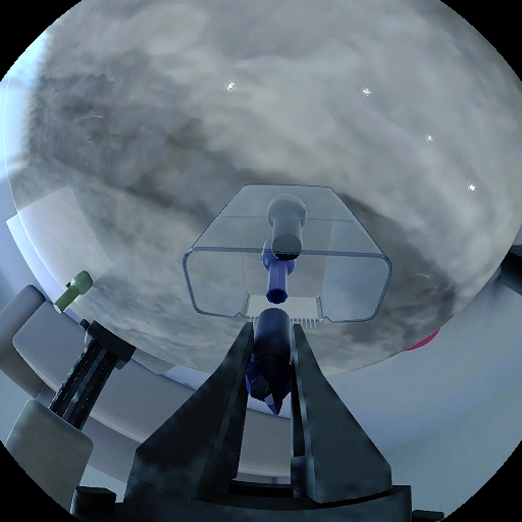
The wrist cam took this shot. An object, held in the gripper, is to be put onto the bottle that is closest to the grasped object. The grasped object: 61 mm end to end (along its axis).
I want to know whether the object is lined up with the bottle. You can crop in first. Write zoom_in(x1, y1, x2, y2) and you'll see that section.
zoom_in(200, 260, 350, 410)
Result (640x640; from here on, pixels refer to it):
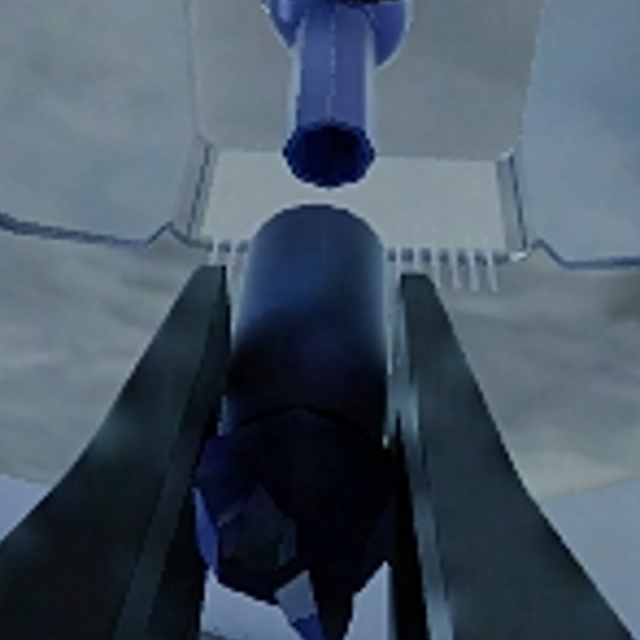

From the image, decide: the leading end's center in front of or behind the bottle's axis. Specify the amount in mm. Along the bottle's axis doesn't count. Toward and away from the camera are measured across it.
3.0 mm in front

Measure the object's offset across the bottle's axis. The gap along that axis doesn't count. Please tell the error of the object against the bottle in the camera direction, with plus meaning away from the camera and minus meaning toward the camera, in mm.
-3.0 mm

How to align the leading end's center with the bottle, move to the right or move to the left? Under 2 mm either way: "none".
none

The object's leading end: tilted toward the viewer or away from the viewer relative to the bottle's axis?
Away
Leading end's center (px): (316, 264)
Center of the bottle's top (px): (328, 155)
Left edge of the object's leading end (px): (245, 258)
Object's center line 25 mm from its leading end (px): (307, 375)
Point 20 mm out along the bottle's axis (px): (322, 239)
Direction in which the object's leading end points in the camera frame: [0.10, -0.30, 0.95]
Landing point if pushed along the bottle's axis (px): (326, 141)
